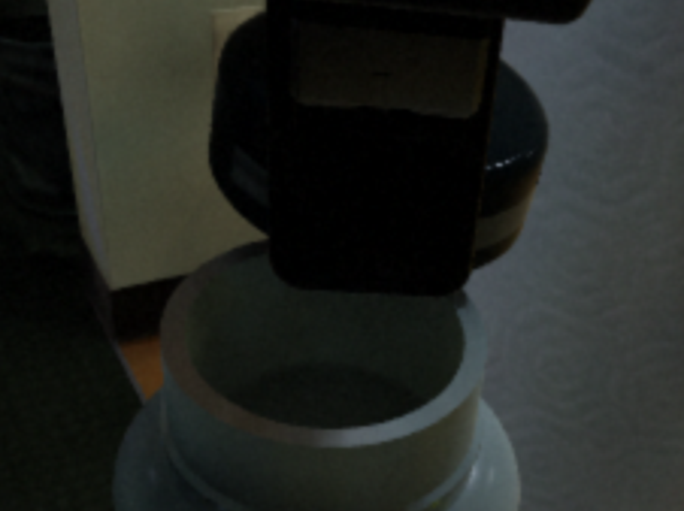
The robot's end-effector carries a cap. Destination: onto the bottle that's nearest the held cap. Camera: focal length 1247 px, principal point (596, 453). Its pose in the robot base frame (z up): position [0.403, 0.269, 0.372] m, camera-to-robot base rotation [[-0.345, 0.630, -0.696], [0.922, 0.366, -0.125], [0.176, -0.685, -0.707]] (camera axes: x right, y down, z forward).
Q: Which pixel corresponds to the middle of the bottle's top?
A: (328, 331)
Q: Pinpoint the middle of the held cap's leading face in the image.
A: (371, 181)
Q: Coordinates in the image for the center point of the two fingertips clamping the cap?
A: (374, 173)
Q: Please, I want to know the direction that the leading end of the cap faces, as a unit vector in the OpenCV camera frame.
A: [-0.30, 0.69, 0.66]
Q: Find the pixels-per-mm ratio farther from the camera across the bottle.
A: 5.8
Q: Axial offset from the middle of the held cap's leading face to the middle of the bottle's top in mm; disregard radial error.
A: 5.1 mm
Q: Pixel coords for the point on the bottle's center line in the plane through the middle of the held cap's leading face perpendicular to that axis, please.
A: (329, 296)
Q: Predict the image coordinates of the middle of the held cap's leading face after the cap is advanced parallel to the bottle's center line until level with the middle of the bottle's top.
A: (369, 214)
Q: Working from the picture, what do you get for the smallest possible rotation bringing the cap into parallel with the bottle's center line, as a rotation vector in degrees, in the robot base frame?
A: [6, 5, 0]
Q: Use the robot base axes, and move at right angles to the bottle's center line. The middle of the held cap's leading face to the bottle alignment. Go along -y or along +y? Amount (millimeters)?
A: +y, 6.4 mm
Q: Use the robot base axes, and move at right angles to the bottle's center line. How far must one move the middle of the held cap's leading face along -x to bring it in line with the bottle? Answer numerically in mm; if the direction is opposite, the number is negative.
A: -22.2
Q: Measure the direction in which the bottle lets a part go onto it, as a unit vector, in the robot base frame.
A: [0.00, 0.00, -1.00]
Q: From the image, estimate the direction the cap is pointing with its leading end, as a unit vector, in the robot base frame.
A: [0.08, -0.11, -0.99]
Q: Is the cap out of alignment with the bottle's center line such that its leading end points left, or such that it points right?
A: left
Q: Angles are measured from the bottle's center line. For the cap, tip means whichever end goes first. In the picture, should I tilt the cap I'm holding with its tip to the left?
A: No
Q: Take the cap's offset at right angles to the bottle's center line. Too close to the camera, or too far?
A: Too far.
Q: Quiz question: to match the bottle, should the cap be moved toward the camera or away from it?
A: Toward it
